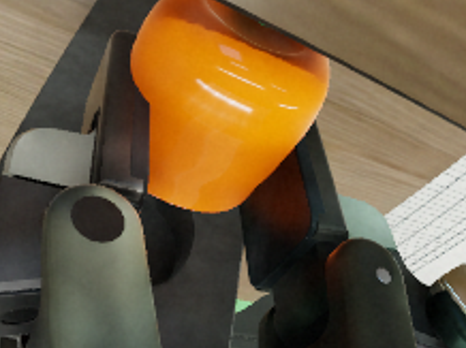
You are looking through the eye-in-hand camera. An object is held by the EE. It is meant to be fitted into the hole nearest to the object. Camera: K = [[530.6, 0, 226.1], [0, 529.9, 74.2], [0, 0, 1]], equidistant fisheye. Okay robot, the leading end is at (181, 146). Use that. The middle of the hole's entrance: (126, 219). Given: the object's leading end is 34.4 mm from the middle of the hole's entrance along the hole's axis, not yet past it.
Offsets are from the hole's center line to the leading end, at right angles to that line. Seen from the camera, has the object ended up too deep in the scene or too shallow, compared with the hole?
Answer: Too shallow
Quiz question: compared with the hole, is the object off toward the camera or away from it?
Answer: Toward it
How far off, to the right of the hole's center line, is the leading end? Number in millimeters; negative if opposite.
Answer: 1.8
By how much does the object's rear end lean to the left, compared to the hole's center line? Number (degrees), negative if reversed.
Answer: 1
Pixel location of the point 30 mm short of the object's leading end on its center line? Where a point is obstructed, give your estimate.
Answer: (249, 35)
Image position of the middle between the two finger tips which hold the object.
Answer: (190, 97)
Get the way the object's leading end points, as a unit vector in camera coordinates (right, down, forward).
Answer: [-0.42, 0.68, 0.60]
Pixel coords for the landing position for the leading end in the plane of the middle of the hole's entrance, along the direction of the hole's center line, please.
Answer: (128, 228)
